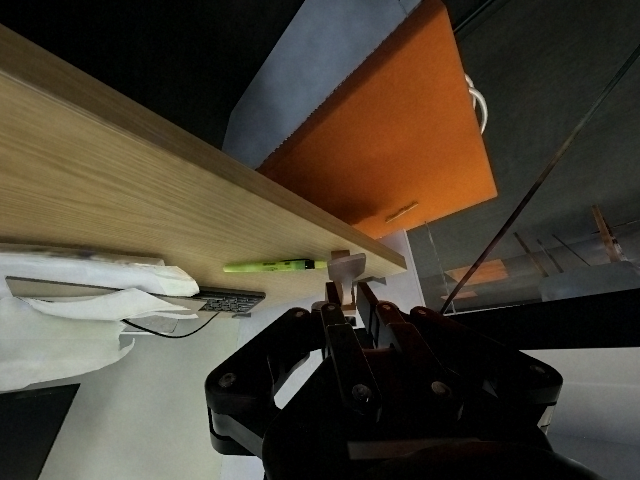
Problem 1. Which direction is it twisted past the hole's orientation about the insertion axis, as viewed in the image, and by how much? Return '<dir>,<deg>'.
counterclockwise,9
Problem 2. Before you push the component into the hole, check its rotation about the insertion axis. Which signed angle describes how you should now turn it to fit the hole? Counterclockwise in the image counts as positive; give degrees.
-9°
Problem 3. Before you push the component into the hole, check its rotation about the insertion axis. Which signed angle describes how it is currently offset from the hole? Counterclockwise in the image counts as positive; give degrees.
+9°
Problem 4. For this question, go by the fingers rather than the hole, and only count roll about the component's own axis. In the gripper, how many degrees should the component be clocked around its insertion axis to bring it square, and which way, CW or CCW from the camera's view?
11° CW
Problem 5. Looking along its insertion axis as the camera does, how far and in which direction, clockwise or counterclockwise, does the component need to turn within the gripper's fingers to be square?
It needs to turn 11° clockwise in the fingers.
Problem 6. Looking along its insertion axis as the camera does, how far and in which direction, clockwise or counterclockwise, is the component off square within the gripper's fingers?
It's 11° counterclockwise off square in the fingers.
